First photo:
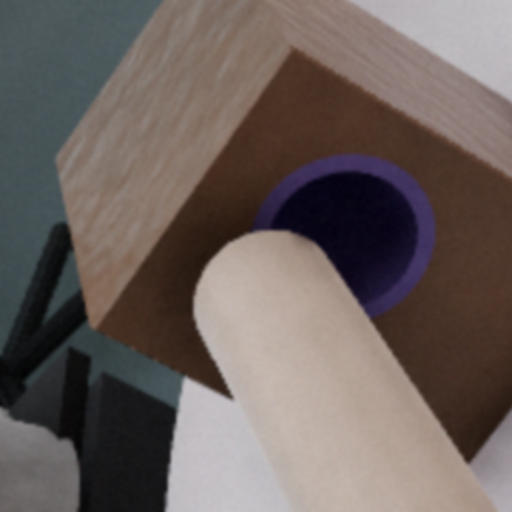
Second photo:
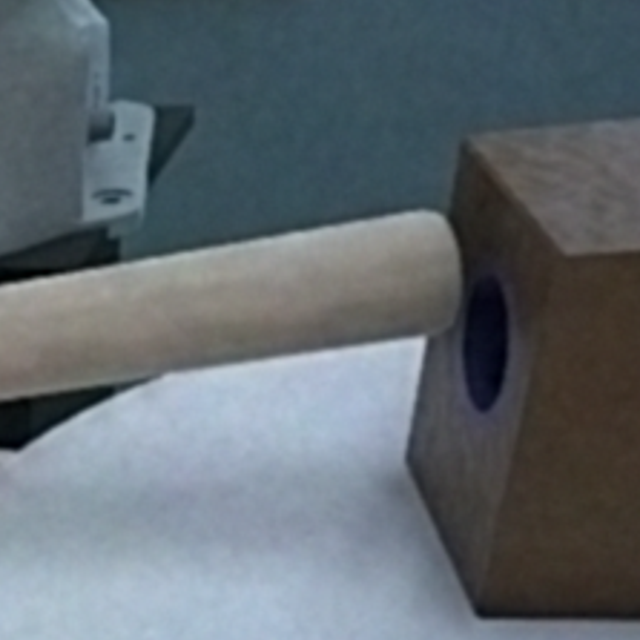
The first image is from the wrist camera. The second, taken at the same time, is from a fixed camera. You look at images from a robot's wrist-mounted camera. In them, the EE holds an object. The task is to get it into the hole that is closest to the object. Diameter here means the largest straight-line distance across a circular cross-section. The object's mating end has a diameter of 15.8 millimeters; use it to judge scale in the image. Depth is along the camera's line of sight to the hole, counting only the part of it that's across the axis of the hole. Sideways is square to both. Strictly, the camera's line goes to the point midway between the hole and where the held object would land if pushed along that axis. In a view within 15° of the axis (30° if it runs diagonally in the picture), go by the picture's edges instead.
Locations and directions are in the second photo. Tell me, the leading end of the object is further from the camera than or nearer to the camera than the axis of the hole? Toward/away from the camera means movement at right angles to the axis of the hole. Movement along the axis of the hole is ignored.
further
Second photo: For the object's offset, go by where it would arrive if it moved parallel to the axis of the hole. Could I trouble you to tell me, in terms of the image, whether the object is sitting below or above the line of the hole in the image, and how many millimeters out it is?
Above, 9.3 mm
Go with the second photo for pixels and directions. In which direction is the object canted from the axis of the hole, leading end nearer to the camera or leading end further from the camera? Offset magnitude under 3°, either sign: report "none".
none
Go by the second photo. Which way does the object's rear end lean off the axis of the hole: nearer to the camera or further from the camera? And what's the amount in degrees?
further, 1.1°
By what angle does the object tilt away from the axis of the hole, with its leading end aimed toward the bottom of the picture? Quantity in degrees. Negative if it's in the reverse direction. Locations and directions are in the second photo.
-6.2
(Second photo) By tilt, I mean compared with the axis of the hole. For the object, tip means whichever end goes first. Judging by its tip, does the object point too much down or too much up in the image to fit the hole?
up
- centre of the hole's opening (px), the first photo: (342, 242)
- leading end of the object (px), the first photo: (259, 287)
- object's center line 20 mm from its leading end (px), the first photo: (317, 386)
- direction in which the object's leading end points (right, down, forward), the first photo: [-0.29, -0.38, 0.88]
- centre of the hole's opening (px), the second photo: (484, 343)
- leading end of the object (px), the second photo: (446, 270)
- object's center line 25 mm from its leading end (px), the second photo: (222, 306)
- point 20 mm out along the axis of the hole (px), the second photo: (296, 353)
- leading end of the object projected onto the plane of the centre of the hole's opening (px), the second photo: (475, 268)
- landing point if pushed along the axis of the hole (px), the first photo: (254, 274)
